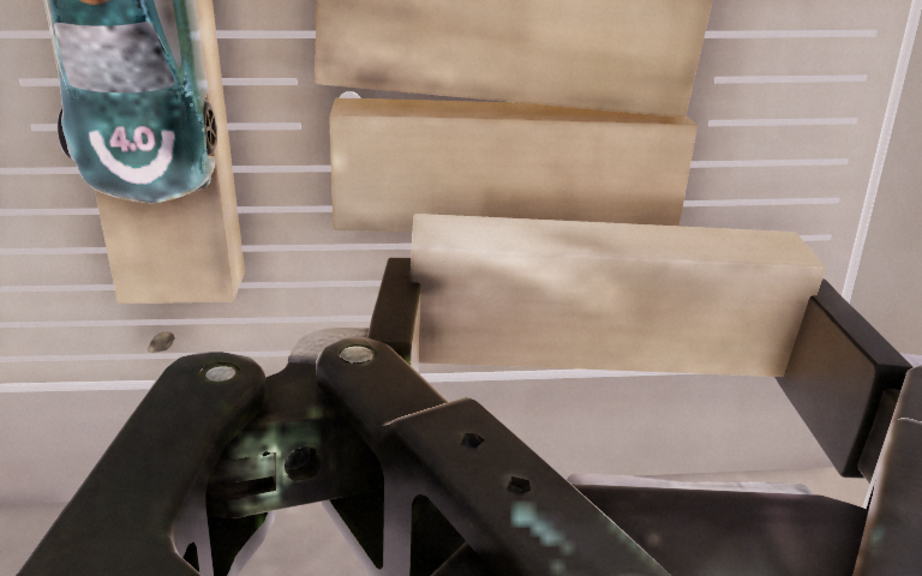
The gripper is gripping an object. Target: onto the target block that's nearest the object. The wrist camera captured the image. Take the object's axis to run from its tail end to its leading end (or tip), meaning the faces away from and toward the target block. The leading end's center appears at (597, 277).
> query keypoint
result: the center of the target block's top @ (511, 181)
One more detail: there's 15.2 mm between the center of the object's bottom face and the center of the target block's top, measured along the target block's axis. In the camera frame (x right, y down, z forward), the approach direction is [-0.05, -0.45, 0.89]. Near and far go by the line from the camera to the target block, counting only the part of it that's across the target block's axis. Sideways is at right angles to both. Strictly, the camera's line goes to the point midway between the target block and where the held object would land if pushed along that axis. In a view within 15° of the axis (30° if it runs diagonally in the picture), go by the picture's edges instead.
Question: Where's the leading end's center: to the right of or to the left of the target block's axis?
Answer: right
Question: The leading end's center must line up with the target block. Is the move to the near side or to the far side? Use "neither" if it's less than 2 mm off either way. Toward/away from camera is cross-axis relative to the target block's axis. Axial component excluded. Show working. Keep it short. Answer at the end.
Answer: Leading end at (597, 277), target block at (511, 181)
Gap along the axis ≈ 15.2 mm
Pushed straight on, it lands at (583, 247)
Its miss has a component of 87.9 px to the far side
Scale that way ≈ 4.28 px/mm
Offset = 87.9 / 4.28 = 20.5 mm
=> near side
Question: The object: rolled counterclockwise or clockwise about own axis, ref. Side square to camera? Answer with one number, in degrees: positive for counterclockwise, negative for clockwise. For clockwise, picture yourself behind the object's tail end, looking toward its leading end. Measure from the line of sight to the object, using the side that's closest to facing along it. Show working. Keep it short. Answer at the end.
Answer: Across its leading end, its midline runs from (411, 269) to (779, 285)
Square to the camera, that would run from (425, 335) to (783, 215)
So it's rolled about 25° clockwise
=> -25
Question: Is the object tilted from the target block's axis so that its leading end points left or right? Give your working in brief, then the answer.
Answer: Leading end at (597, 277)
10 mm back along its center line: (606, 303)
If it were straight, that would be at (608, 300)
The difference has a component of 2.6 px left
At about 5.29 px/mm, that's 2.6 / 5.29 = 0.5 mm
Its tail end leans asin(0.5 / 10) = 3° that way, so its leading end points right
=> right
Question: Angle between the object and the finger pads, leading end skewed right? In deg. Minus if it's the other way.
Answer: -2
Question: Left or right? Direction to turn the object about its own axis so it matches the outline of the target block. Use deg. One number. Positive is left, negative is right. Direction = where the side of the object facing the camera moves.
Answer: 1
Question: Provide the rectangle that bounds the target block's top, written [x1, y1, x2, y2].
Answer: [329, 114, 698, 242]
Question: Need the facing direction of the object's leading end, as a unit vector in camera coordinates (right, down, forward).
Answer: [-0.02, -0.51, 0.86]
